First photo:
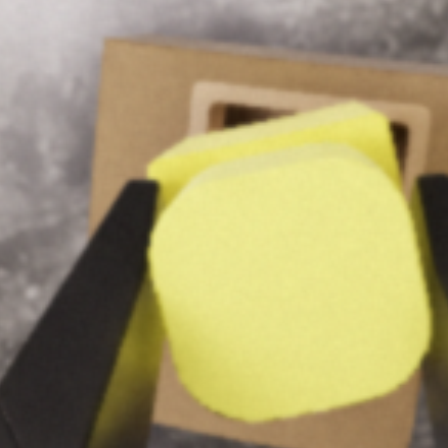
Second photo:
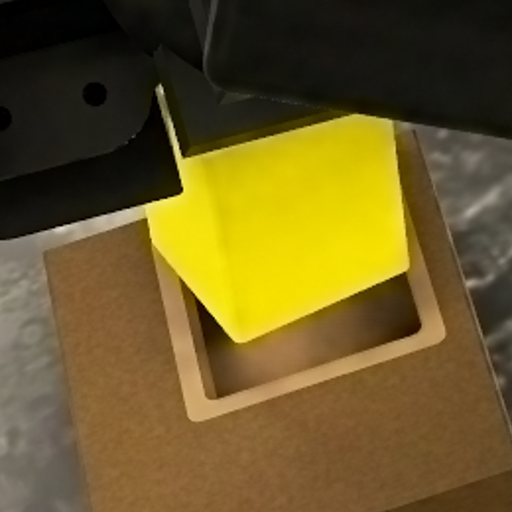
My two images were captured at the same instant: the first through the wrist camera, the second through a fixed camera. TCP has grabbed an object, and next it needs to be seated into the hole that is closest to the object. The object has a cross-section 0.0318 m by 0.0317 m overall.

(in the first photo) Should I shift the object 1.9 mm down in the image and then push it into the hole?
No. Tilt the object's tail end 10.2 deg left and 4.3 deg down in the image, pivoting on its leading end. Turn it 18.6 deg clockwise, as seen from its tail end. Then make that move, and push it straight in.
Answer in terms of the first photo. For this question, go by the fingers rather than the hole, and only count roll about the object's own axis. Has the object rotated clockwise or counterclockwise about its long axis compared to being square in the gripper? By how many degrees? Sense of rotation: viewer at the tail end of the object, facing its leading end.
11.5 deg counterclockwise
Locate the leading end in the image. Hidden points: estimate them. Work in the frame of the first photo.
[290, 208]
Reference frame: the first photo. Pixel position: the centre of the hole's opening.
[297, 210]
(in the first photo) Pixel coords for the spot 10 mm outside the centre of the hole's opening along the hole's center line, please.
[287, 224]
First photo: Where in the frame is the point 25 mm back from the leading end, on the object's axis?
[291, 236]
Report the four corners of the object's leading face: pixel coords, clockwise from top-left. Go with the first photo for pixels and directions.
[180, 139], [361, 99], [399, 273], [220, 311]
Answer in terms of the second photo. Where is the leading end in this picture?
[279, 254]
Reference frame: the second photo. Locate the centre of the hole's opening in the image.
[294, 287]
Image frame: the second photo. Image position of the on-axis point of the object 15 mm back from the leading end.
[268, 182]
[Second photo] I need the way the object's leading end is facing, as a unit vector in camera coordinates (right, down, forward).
[0.07, 0.74, 0.67]
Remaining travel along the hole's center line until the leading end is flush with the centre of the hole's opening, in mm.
6.4 mm
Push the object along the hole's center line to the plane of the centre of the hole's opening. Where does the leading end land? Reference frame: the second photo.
[290, 280]
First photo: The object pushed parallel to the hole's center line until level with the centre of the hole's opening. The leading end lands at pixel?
[296, 200]
